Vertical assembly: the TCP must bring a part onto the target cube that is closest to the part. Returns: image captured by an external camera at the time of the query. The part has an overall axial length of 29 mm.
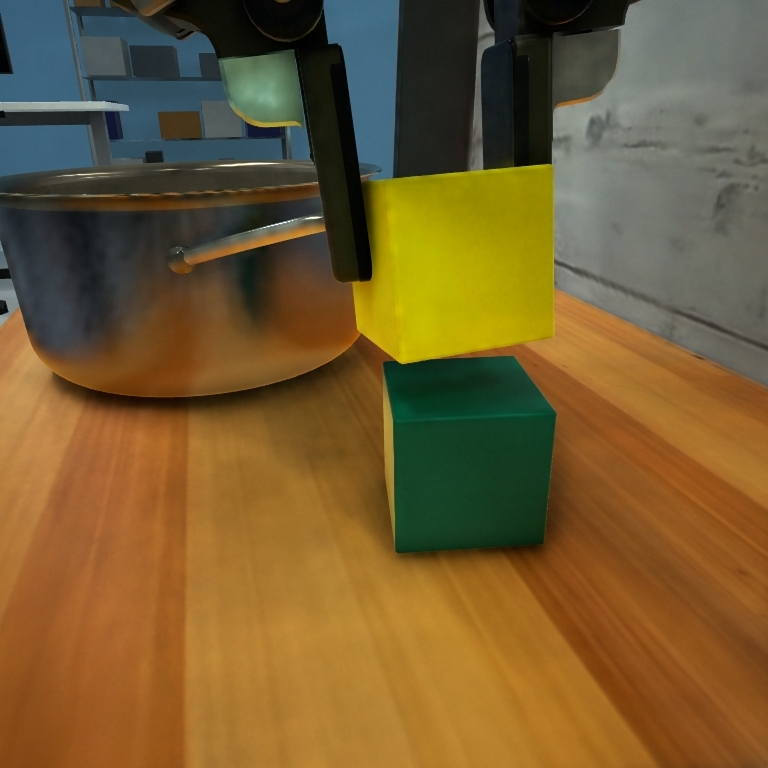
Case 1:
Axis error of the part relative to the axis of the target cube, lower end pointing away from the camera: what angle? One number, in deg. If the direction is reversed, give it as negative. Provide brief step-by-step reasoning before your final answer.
If it were straight, the part would be seen about 71° from end-on
It's seen about 76° from end-on
Its back end leans 76 - 71 = 5° away from the camera, so its lower end points toward the camera
Final answer: -5

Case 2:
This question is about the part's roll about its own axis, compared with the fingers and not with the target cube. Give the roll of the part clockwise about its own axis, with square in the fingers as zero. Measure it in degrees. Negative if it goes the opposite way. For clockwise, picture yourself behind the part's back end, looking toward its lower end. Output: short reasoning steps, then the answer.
Across its lower end, its midline runs from (375, 346) to (516, 323)
Square in the fingers, that would run from (373, 343) to (522, 326)
So it's rolled about 11° counterclockwise
Final answer: -11

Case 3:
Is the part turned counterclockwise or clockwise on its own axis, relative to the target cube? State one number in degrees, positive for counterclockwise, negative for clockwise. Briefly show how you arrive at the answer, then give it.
Across its lower end, its midline runs from (375, 346) to (516, 323)
Matched to the target cube, that would run from (373, 342) to (522, 327)
So it's rolled about 13° counterclockwise
Final answer: 13

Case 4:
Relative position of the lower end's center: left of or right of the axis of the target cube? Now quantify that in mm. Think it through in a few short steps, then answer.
Lower end at (448, 334), target cube at (461, 383)
Gap along the axis ≈ 10.0 mm
Pushed straight on, it lands at (447, 382)
Its miss has a component of 13.9 px left
Scale that way ≈ 5.1 px/mm
Offset = 13.9 / 5.1 = 2.7 mm
Final answer: 2.7 mm left

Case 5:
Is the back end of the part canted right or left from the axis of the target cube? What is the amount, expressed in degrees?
4° left

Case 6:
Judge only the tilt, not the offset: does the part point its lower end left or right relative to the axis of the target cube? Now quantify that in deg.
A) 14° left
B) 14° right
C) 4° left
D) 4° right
D

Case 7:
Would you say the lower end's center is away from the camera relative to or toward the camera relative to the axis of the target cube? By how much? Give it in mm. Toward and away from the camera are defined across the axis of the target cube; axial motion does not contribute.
0.1 mm away

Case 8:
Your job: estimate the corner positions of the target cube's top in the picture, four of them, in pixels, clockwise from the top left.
(381, 360), (515, 354), (559, 412), (392, 420)

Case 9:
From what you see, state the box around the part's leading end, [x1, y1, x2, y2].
[356, 311, 555, 365]

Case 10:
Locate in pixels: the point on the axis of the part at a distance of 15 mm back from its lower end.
(443, 255)

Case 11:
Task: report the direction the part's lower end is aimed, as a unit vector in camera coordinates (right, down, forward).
[0.09, 0.95, 0.31]

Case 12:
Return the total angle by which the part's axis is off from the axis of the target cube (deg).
6
